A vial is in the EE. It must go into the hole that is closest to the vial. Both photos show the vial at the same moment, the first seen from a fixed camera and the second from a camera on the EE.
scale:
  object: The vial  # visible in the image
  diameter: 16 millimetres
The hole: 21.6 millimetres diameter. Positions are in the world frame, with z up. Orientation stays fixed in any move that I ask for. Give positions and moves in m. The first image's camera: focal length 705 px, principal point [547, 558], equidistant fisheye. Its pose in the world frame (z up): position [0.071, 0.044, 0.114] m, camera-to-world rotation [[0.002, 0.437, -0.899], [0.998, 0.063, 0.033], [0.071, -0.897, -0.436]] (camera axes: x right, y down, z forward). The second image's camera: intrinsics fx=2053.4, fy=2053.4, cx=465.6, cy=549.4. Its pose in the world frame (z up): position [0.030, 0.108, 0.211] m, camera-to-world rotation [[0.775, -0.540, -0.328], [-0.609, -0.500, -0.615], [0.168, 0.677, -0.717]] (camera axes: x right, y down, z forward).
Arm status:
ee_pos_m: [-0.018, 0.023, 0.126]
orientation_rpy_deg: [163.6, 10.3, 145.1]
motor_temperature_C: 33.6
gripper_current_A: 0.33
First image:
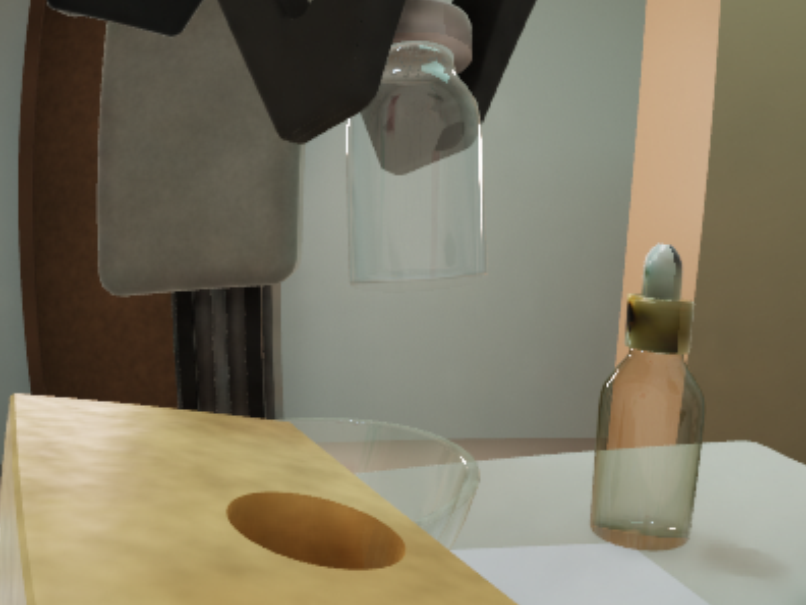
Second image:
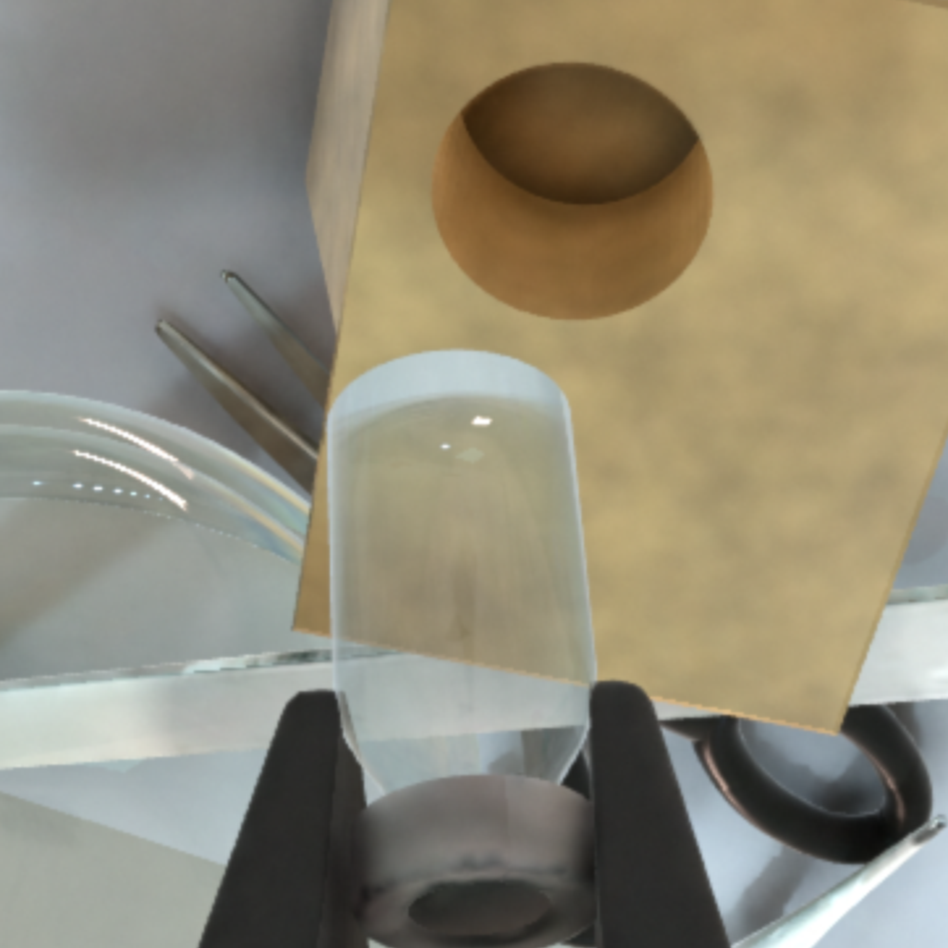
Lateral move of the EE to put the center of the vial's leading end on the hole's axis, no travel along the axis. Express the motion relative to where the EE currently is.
[0.006, -0.002, 0.001]
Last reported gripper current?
0.33 A
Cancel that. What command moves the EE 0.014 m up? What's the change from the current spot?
[0.000, 0.000, 0.014]
